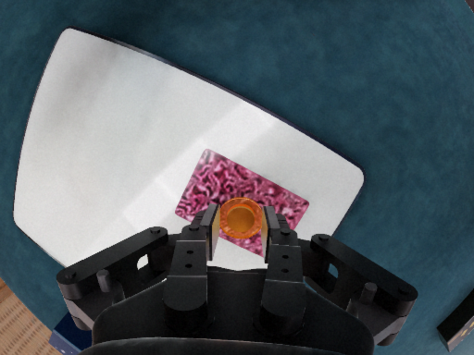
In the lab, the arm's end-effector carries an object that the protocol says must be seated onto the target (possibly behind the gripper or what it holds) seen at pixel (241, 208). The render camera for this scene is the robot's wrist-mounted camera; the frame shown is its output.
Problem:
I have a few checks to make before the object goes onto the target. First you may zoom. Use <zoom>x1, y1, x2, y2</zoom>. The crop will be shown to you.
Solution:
<zoom>80, 80, 330, 330</zoom>
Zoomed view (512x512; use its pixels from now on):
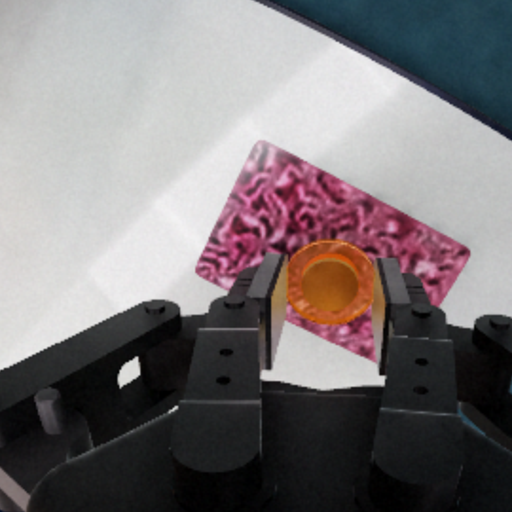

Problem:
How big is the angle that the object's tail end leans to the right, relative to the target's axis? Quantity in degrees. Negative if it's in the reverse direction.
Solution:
0

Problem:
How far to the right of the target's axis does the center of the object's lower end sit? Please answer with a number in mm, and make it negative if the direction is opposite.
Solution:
-0.4
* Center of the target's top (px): (331, 263)
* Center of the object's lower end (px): (330, 279)
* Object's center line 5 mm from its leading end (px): (329, 286)
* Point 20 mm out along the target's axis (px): (331, 283)
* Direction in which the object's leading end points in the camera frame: [0.04, -0.28, 0.96]
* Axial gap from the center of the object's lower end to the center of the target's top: 17.2 mm
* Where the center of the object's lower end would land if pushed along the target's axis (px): (330, 262)
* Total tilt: 5°
